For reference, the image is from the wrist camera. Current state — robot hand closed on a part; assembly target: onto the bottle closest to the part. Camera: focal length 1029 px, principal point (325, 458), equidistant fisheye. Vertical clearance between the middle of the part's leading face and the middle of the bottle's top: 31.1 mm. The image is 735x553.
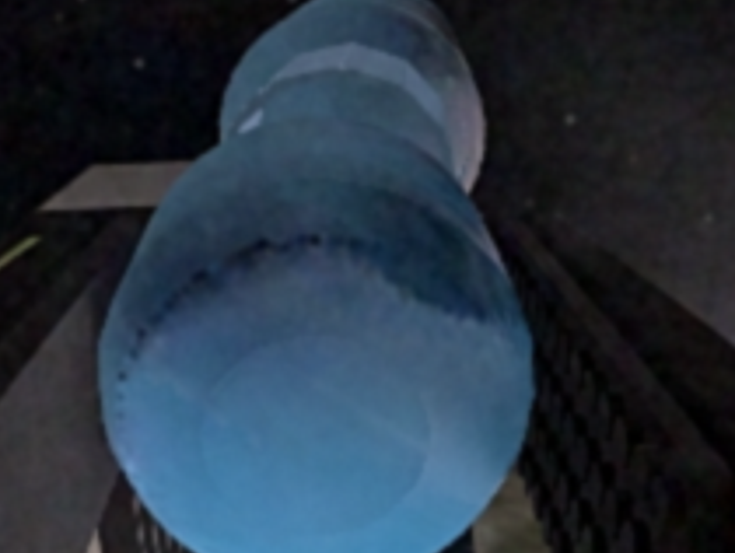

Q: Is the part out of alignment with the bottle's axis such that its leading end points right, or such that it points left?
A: Left

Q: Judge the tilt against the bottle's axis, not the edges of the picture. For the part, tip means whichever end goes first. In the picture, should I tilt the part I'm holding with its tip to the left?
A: No

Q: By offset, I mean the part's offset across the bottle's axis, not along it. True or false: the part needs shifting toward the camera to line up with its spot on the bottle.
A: True

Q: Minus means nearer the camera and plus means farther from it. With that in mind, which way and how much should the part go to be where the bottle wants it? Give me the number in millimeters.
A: -3.7 mm

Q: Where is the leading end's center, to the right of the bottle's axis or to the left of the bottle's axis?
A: Right

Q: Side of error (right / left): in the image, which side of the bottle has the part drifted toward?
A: Right

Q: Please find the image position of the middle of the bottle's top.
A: (336, 187)

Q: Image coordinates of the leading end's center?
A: (316, 292)

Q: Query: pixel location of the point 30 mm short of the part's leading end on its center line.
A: (315, 426)

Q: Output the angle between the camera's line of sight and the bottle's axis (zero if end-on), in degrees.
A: 15 deg

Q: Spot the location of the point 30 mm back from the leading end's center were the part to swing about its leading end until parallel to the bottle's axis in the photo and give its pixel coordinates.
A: (284, 420)

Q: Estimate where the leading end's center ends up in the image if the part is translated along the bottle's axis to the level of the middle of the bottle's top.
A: (337, 214)

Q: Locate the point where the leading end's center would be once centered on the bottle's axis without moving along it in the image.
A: (315, 259)
